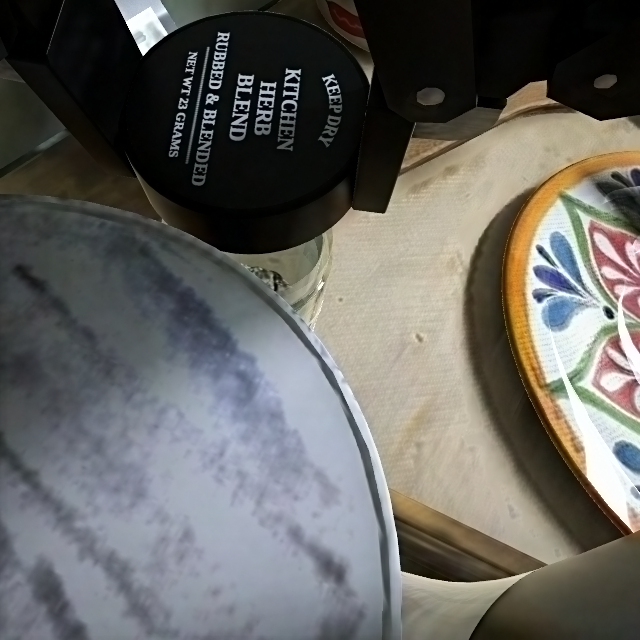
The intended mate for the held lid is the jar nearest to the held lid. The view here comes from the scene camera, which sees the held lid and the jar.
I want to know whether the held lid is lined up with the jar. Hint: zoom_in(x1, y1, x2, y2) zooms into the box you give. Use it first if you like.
zoom_in(50, 0, 420, 370)
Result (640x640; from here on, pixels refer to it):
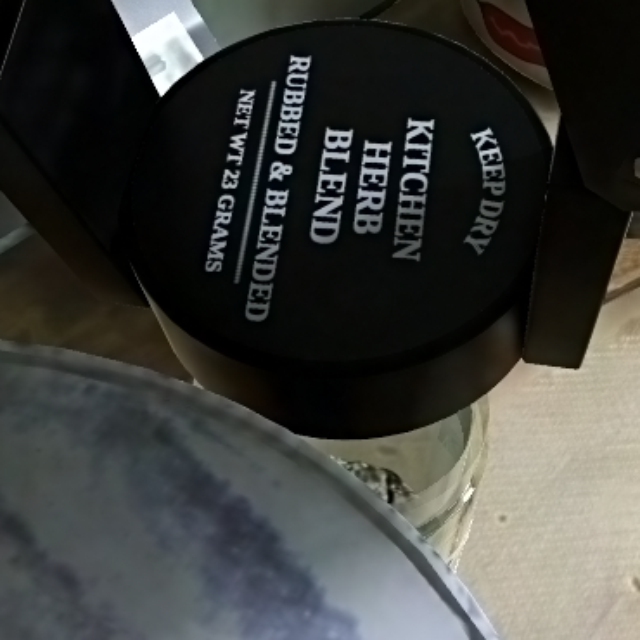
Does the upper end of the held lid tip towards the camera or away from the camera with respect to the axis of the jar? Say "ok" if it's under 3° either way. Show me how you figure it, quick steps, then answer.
Bottom at [354, 263]
10 mm back along its center line: [344, 206]
If it were straight, that would be at [358, 195]
The difference has a component of 10.6 px towards the camera
At about 5.94 px/mm, that's 10.6 / 5.94 = 1.8 mm
Its upper end leans asin(1.8 / 10) = 10° that way, so its bottom points away from the camera
Final answer: towards
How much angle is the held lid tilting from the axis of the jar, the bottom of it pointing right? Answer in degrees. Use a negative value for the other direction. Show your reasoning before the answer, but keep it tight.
Bottom at [354, 263]
10 mm back along its center line: [344, 206]
If it were straight, that would be at [358, 195]
The difference has a component of 12.8 px left
At about 8.9 px/mm, that's 12.8 / 8.9 = 1.4 mm
Its upper end leans asin(1.4 / 10) = 8° that way, so its bottom points right
Final answer: 8
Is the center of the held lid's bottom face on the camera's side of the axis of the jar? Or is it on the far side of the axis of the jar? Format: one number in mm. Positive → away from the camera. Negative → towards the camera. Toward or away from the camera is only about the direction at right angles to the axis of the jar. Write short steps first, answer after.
Bottom at [354, 263], jar at [344, 395]
Gap along the axis ≈ 25.8 mm
Pushed straight on, it lands at [346, 396]
Its miss has a component of 1.1 px towards the camera
Scale that way ≈ 5.26 px/mm
Offset = 1.1 / 5.26 = 0.2 mm
Final answer: -0.2
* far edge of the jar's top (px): [351, 288]
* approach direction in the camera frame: [-0.16, 0.49, 0.86]
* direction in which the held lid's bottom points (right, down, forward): [-0.01, 0.33, 0.94]
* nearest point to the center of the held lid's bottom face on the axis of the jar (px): [352, 261]
